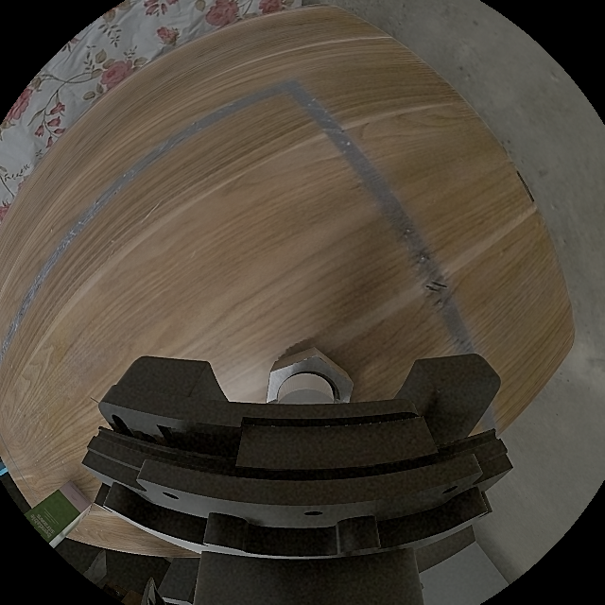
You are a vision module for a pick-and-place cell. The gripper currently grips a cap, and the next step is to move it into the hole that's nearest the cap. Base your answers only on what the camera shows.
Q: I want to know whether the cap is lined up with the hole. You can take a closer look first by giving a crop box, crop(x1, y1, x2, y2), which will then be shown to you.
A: crop(250, 350, 370, 470)
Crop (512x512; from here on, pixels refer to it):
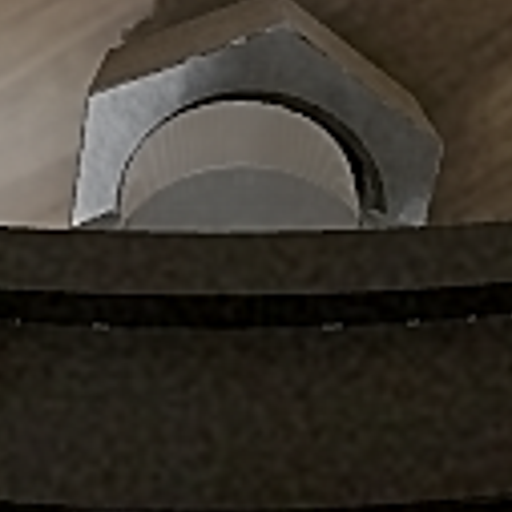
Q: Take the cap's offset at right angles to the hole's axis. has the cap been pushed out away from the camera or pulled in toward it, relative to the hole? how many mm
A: pulled in toward the camera, 6 mm
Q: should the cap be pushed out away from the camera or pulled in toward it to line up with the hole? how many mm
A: pushed out away from the camera, 6 mm
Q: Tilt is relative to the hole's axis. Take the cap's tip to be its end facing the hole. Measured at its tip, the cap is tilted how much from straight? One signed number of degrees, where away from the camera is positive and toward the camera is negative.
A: -13°
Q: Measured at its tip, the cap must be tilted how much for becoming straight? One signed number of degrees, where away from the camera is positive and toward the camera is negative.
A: +13°
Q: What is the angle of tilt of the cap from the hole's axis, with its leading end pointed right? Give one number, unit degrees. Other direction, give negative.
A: 0
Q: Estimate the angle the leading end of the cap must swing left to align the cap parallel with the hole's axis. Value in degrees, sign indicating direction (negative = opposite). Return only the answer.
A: 0
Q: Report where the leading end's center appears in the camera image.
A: (238, 199)
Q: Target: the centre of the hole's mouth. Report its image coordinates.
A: (250, 218)
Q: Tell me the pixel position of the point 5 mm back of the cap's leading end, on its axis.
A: (239, 216)
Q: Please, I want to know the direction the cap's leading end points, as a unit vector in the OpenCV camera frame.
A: [-0.01, -0.22, 0.98]
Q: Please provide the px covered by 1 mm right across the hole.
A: 6.0
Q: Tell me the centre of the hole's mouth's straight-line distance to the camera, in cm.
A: 17.7 cm
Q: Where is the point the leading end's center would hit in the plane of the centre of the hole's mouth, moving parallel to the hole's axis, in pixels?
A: (238, 186)
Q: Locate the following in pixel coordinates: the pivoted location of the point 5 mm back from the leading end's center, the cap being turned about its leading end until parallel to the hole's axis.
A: (238, 210)
